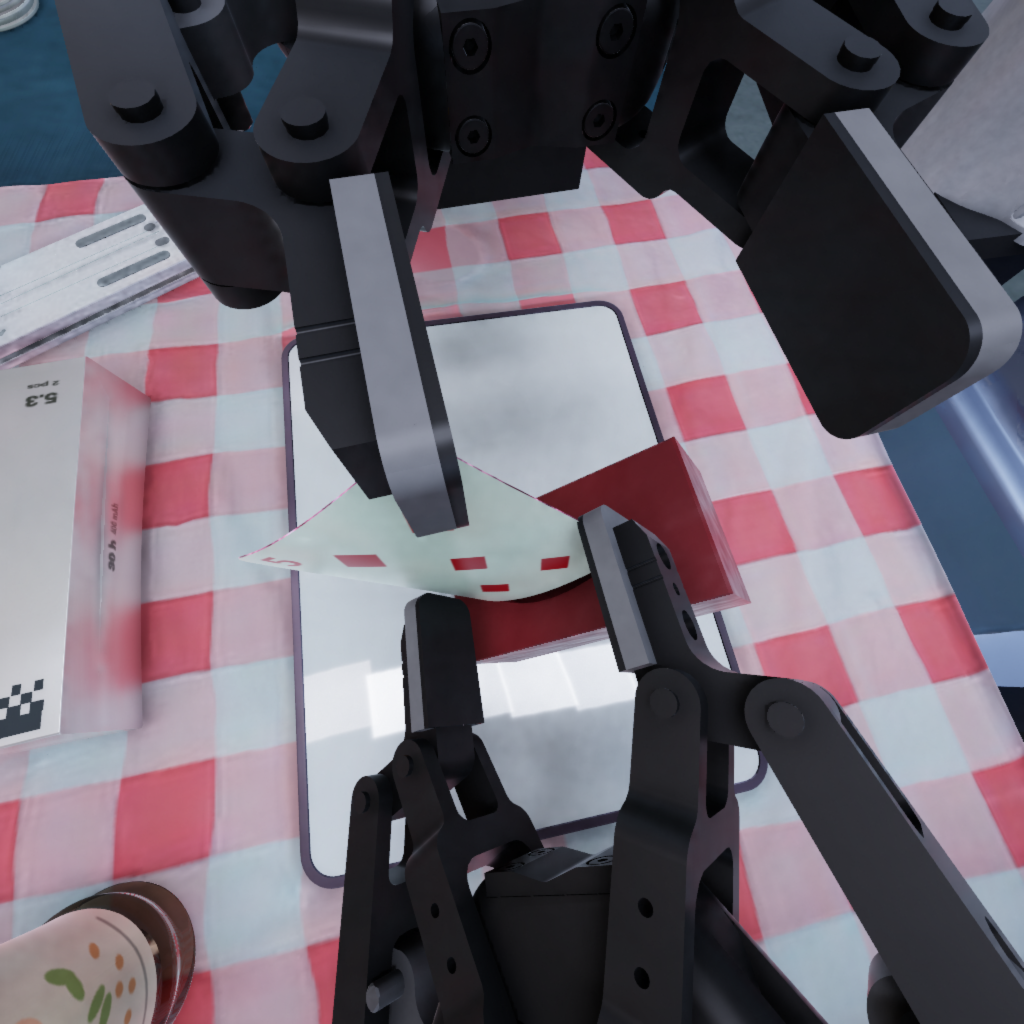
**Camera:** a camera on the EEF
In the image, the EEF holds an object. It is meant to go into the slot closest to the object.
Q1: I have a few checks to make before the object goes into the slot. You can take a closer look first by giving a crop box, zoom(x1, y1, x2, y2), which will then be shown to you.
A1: zoom(220, 240, 840, 860)
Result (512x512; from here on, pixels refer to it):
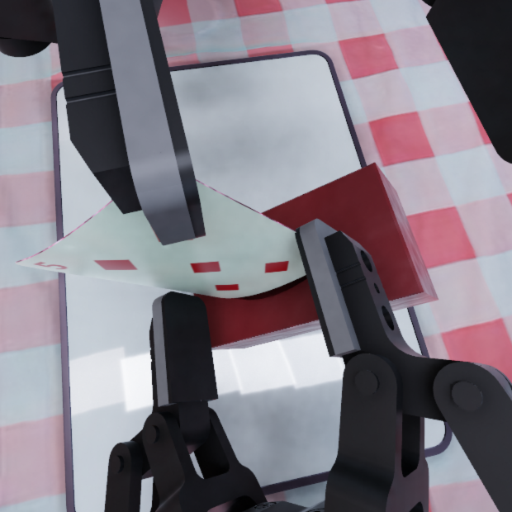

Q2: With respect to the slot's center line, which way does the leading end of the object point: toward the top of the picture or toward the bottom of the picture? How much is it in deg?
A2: 1 degree down

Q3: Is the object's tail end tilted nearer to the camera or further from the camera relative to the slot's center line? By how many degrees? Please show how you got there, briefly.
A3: If it were straight, the object would be seen about 29° from end-on
It's seen about 32° from end-on
Its tail end leans 32 - 29 = 3° further from the camera, so its leading end points nearer to the camera
Answer: 3 degrees further

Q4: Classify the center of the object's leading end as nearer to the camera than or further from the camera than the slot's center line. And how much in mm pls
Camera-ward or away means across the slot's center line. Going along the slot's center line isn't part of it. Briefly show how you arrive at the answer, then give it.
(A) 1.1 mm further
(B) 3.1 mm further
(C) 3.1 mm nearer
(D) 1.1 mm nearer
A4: Leading end at (278, 282), slot at (280, 282)
Gap along the axis ≈ 6.8 mm
Pushed straight in, it lands at (286, 284)
Its miss has a component of 6.7 px nearer to the camera
Scale that way ≈ 2.16 px/mm
Offset = 6.7 / 2.16 = 3.1 mm
Answer: C
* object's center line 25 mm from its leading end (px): (241, 272)
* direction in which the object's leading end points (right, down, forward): [0.59, 0.26, 0.76]
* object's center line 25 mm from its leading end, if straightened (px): (243, 274)
